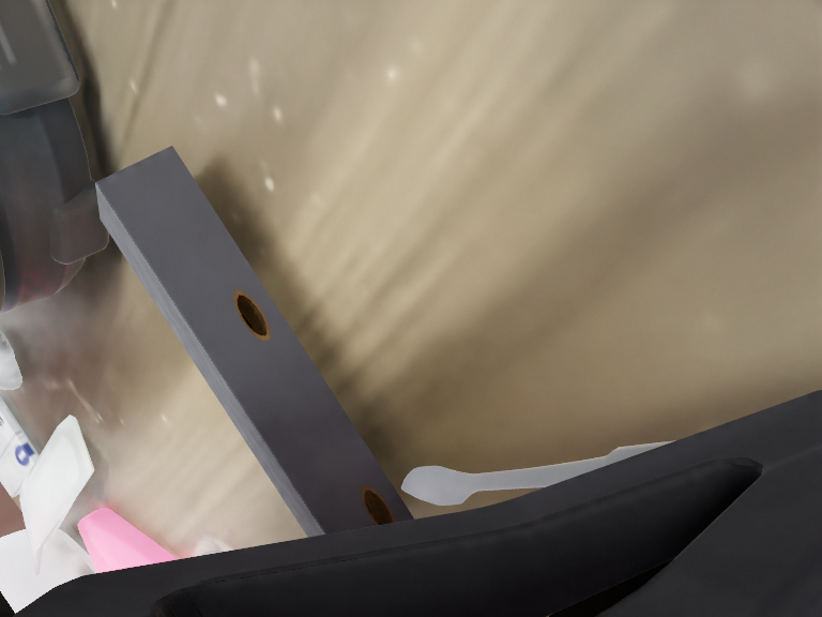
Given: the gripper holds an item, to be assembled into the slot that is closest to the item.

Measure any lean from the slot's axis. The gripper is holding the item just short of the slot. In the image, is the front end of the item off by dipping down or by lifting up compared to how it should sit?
down

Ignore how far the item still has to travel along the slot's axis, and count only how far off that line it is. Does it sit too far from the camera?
No.

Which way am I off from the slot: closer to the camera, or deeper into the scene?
Closer to the camera.

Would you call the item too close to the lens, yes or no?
Yes

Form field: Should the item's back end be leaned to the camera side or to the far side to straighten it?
The back end should be leaned 12° to the camera side.

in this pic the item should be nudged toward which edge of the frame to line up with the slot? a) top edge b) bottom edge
b
